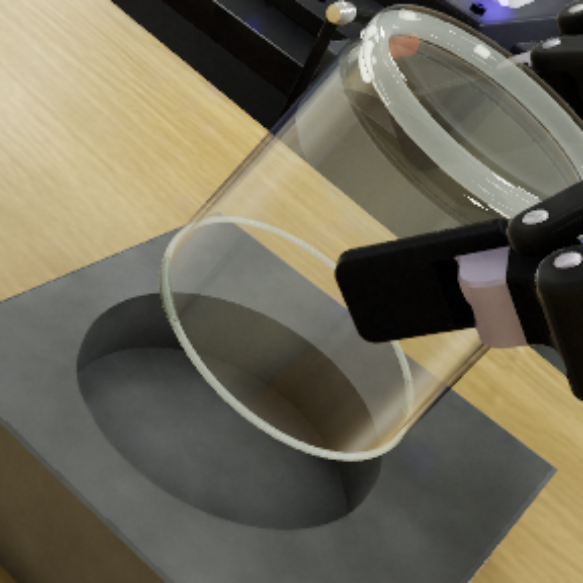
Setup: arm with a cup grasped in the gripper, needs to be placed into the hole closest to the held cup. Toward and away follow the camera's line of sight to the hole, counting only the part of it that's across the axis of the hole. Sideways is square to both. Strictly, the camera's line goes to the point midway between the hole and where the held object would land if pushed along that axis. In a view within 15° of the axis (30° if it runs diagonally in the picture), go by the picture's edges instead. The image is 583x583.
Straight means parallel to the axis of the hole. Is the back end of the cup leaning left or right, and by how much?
Right, 12°
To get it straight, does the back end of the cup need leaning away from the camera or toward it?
Away from the camera
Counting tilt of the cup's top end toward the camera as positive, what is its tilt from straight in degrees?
2°
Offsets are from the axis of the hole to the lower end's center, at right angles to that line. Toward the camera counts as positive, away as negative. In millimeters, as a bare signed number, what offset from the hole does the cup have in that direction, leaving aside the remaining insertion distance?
-19.0
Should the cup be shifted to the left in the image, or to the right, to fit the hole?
It should be shifted to the left.
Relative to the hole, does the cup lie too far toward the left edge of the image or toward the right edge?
It lies too far toward the right edge.
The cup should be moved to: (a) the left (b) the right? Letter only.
a
